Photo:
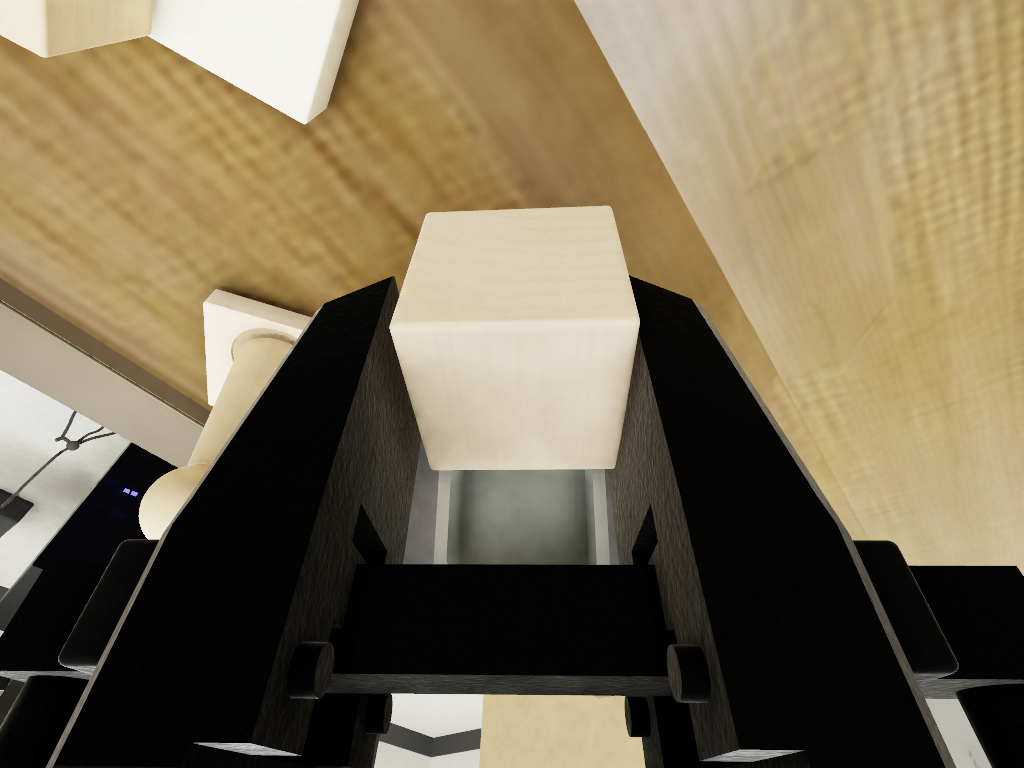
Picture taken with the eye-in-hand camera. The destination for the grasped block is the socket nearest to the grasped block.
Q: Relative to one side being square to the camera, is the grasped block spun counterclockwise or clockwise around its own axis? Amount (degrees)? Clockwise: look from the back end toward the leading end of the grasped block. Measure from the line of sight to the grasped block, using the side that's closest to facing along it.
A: clockwise, 3°

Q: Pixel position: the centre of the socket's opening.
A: (521, 489)

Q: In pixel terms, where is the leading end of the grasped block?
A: (523, 402)

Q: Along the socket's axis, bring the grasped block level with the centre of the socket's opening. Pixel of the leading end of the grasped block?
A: (527, 437)

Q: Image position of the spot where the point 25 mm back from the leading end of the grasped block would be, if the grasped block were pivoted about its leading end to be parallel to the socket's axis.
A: (516, 339)

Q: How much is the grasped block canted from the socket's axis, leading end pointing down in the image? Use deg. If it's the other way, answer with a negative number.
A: 25

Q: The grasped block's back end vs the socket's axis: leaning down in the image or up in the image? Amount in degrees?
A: up, 25°

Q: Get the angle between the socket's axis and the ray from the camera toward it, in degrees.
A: 8°

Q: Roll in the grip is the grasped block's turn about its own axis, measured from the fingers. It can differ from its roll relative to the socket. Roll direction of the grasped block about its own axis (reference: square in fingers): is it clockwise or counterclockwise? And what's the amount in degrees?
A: clockwise, 1°

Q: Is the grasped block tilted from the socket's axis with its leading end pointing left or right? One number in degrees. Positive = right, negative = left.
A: 0

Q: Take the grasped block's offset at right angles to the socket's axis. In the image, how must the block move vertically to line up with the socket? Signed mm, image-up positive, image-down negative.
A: -11.1 mm
